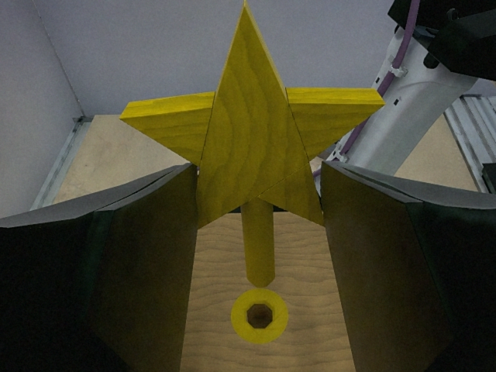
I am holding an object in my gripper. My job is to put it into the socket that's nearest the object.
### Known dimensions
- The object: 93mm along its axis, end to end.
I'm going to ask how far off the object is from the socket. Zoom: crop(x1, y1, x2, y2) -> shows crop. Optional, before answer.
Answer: crop(190, 210, 350, 370)
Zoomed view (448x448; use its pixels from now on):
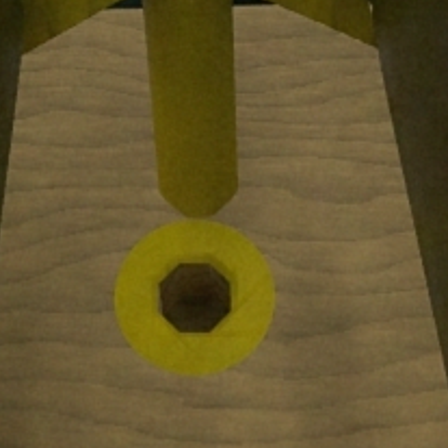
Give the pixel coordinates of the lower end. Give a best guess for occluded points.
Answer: [199, 195]
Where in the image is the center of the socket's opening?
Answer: [194, 294]
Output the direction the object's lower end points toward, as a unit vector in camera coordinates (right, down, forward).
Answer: [0.06, 0.82, 0.57]
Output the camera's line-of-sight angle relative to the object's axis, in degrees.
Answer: 42°
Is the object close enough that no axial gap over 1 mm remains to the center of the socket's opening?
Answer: No
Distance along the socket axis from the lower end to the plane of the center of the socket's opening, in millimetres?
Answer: 29.7 mm
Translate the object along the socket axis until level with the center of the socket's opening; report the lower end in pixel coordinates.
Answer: [205, 292]
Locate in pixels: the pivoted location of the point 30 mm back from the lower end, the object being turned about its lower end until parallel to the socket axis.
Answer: [190, 60]
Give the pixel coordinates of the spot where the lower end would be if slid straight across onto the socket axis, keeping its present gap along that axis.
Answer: [185, 197]
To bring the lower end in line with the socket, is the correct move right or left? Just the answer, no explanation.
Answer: Left
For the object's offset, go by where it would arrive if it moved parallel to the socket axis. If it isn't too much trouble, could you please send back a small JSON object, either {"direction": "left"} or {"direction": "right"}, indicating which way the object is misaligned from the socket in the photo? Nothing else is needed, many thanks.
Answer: {"direction": "right"}
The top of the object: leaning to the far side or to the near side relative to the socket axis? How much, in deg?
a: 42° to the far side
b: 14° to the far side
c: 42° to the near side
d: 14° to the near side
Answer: b
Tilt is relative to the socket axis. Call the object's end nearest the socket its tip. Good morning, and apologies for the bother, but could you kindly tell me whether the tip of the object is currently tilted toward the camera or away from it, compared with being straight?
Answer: Toward
